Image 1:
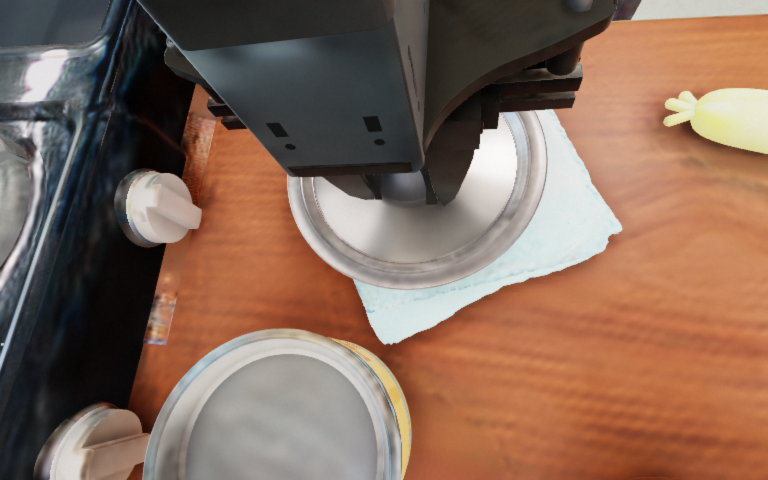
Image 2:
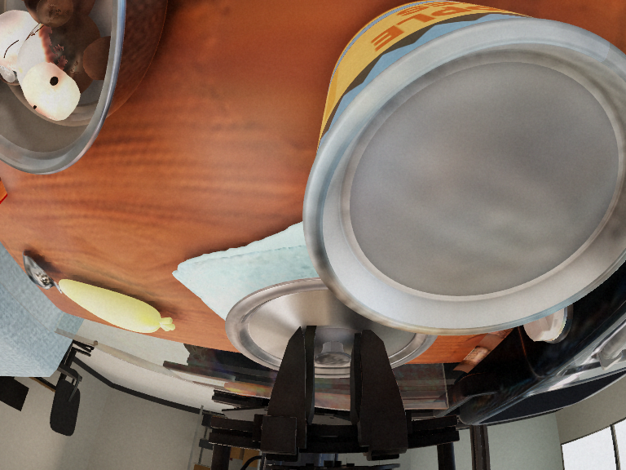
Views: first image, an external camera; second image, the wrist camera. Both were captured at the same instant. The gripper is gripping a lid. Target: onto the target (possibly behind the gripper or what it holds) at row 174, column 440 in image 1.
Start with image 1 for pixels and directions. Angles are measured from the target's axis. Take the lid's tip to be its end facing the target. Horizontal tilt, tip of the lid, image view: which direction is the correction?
Left

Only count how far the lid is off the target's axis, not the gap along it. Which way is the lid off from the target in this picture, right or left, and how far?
Left, 11.8 mm
